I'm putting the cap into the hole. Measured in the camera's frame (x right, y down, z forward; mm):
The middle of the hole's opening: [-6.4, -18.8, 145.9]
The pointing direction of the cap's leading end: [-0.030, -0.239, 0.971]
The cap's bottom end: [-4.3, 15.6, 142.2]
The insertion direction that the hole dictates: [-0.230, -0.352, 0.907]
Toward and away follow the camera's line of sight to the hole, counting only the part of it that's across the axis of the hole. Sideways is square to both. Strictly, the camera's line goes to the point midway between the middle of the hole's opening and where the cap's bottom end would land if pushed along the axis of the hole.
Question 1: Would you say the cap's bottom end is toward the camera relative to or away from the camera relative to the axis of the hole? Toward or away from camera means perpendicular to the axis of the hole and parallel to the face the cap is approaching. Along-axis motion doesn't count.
Away

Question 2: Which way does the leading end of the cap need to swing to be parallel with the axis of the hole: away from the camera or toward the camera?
Toward

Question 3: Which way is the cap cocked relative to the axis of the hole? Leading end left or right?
Right

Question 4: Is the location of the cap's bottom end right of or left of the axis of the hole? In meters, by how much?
Left, 0.0155 m
